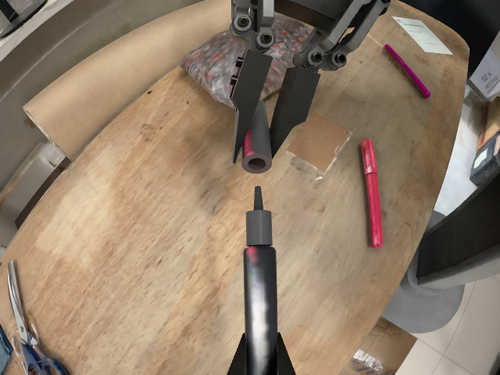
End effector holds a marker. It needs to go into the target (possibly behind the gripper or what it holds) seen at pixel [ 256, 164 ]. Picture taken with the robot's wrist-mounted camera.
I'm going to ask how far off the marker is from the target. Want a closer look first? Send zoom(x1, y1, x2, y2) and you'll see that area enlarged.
zoom(190, 130, 310, 250)
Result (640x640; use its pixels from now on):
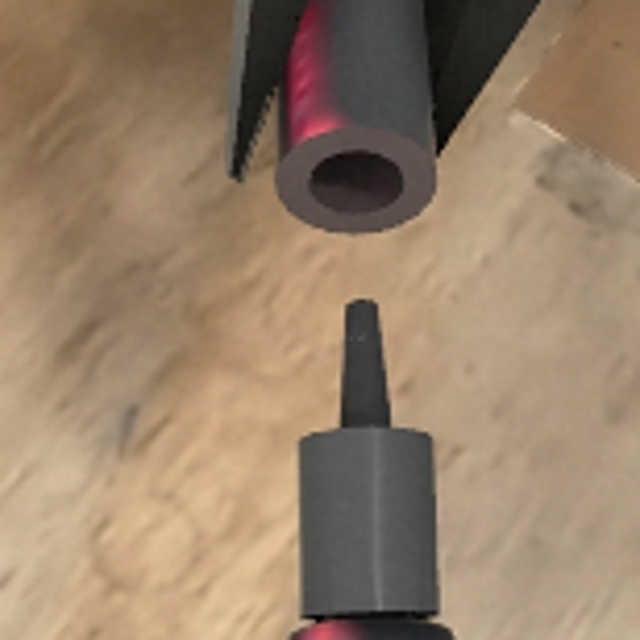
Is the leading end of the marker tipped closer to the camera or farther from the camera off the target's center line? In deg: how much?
19° closer
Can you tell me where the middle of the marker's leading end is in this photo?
(361, 302)
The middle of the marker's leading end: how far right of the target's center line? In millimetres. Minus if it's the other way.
0
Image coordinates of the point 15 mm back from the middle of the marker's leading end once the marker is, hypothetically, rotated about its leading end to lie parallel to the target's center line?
(365, 450)
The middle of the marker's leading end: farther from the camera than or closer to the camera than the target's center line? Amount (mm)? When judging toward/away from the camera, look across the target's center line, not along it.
0 mm
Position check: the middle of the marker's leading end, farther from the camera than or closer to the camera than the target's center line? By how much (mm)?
0 mm
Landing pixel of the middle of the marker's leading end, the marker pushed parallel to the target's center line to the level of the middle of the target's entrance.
(358, 182)
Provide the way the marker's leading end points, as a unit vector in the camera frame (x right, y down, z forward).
[-0.02, -0.95, 0.30]
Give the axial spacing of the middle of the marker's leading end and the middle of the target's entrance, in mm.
14
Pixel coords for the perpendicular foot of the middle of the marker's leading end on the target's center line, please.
(359, 303)
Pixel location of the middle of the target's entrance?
(356, 183)
